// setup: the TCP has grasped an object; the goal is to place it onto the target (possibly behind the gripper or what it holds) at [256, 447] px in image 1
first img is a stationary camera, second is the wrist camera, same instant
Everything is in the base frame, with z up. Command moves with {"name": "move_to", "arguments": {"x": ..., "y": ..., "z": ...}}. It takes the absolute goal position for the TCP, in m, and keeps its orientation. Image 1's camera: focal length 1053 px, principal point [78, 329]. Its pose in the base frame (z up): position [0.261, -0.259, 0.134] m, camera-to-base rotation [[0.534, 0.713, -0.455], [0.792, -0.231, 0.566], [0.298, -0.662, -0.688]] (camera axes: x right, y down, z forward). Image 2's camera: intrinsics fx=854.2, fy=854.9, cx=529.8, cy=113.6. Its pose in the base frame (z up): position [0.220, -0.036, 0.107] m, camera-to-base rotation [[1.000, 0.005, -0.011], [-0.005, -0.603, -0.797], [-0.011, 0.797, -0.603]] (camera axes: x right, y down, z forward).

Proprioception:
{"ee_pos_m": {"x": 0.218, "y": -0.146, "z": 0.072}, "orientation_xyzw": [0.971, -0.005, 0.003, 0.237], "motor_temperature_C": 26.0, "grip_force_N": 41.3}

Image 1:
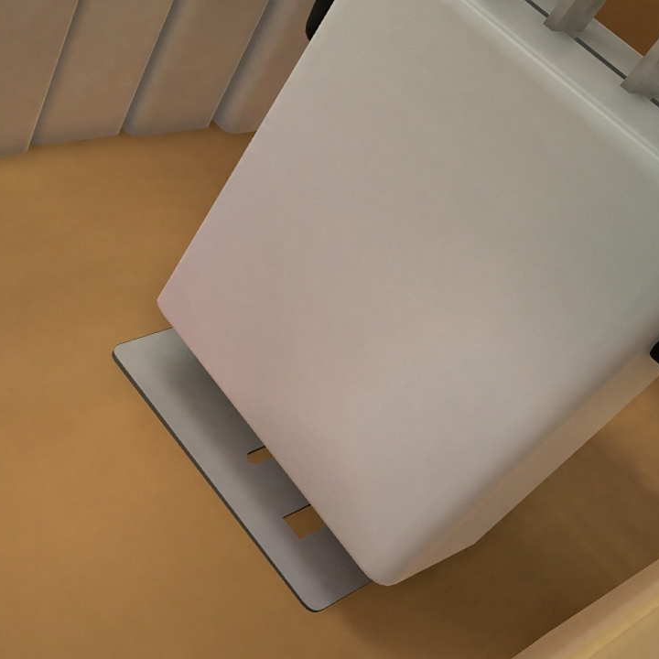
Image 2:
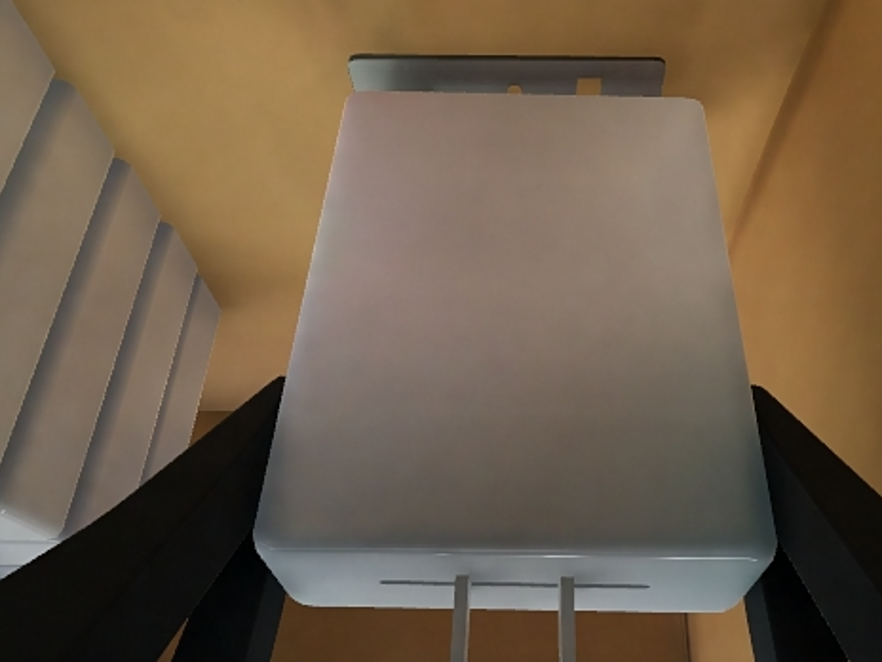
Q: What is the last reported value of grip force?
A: 41.3 N
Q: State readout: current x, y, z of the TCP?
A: {"x": 0.218, "y": -0.146, "z": 0.072}
